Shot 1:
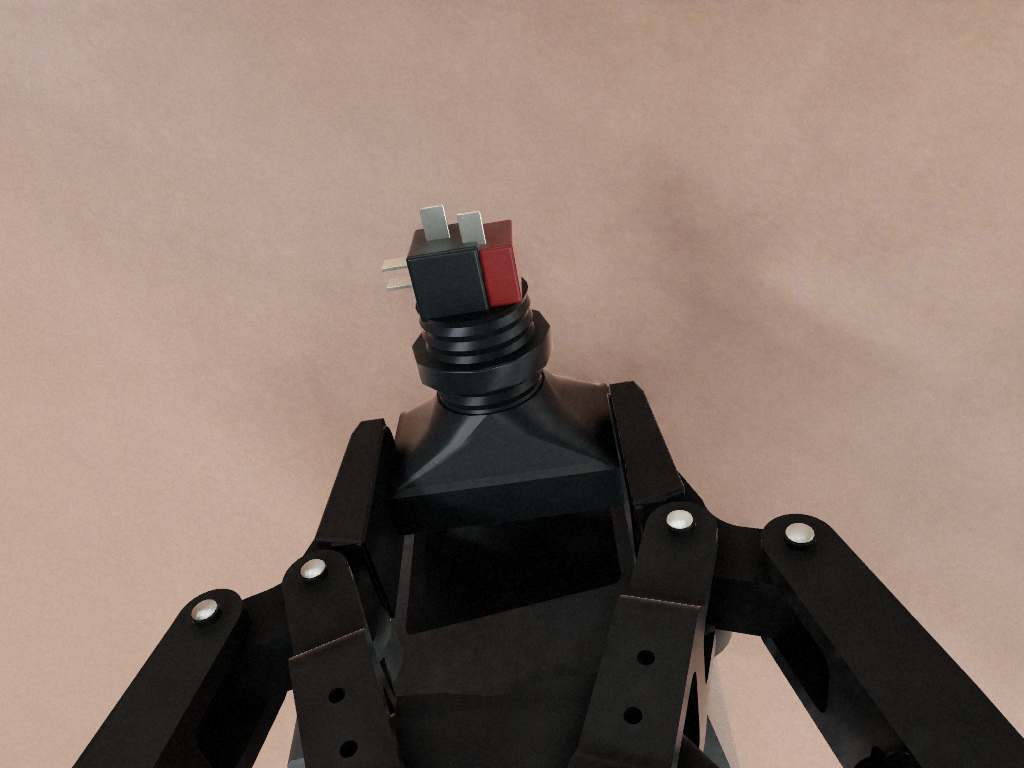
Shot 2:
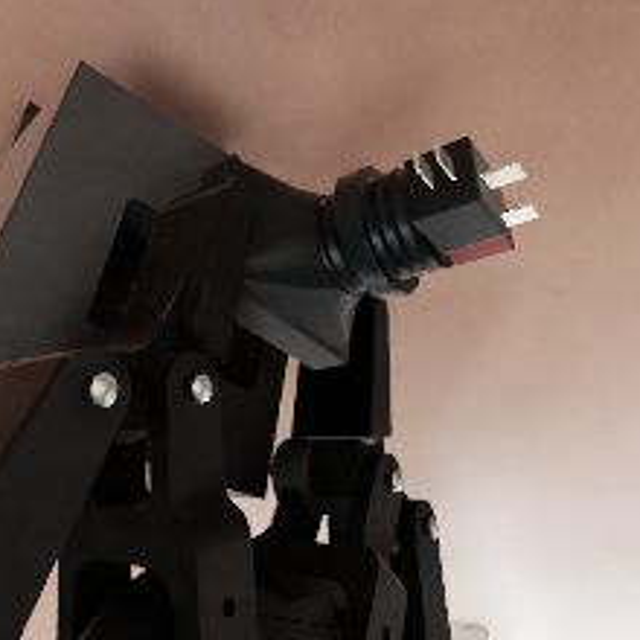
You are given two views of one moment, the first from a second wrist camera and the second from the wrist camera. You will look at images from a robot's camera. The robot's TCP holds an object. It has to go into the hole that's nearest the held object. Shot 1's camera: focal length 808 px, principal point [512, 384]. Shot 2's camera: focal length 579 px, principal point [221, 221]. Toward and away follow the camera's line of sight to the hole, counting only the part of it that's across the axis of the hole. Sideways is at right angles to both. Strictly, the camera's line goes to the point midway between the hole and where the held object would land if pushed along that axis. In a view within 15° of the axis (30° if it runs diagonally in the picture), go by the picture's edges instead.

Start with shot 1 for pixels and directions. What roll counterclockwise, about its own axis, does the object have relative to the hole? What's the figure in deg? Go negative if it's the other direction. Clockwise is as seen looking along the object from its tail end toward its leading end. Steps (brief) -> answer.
Across its leading end, its midline runs from [402, 489] to [619, 459]
Matched to the hole, that would run from [402, 488] to [619, 460]
So it's rolled about 1° counterclockwise
Final answer: +1
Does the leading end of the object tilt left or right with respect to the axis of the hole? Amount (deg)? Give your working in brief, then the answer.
Leading end at [509, 474]
50 mm back along its center line: [467, 275]
If it were straight, that would be at [417, 303]
The difference has a component of 58.4 px right
At about 5.09 px/mm, that's 58.4 / 5.09 = 11.5 mm
Its tail end leans asin(11.5 / 50) = 13° that way, so its leading end points left
Final answer: left, 13°
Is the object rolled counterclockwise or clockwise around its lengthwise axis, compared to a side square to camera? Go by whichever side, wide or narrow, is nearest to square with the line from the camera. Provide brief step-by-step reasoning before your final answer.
Across its leading end, its midline runs from [402, 489] to [619, 459]
Square to the camera, that would run from [401, 497] to [616, 451]
So it's rolled about 7° clockwise
Final answer: clockwise
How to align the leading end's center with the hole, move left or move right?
left
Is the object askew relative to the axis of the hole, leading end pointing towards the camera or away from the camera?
towards
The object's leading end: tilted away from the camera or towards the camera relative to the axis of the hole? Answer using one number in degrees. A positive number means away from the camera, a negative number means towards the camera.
-4
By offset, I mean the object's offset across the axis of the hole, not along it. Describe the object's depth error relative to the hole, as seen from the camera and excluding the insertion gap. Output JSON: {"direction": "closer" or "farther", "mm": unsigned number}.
{"direction": "farther", "mm": 2.7}
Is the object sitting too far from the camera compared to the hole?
Yes
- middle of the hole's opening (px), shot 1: [508, 547]
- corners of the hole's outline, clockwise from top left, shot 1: [415, 519], [603, 465], [622, 581], [404, 636]
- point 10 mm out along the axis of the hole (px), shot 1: [493, 521]
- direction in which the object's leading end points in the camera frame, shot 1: [0.17, 0.85, 0.50]
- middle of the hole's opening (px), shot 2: [193, 295]
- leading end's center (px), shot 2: [258, 272]
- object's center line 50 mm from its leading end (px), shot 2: [452, 206]
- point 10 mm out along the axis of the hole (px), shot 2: [214, 287]
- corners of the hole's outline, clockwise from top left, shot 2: [129, 195], [276, 275], [254, 392], [85, 321]
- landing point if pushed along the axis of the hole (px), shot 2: [218, 287]
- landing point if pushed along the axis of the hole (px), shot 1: [535, 522]
